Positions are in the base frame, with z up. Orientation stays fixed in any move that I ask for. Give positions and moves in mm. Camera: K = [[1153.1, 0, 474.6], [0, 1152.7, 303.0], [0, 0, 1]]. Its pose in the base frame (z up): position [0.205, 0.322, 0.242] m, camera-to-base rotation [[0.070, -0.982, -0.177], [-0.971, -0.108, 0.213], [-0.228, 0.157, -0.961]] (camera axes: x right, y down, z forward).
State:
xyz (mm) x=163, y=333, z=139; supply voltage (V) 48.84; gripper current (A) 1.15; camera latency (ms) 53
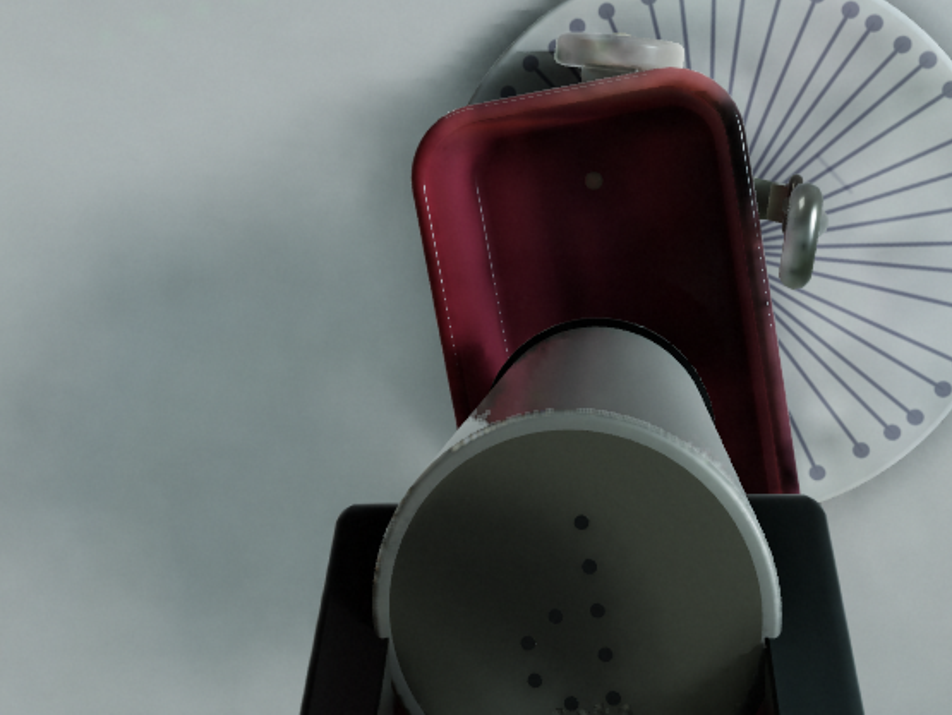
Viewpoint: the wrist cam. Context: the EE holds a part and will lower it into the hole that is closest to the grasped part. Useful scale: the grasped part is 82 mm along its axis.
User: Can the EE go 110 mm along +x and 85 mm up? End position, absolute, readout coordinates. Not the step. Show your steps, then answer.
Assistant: Now at x=163, y=333, z=139
Move by x=110, y=0, z=85
x: 163 + 110 = 273
y: 333 + 0 = 333
z: 139 + 85 = 224
Answer: x=273, y=333, z=224
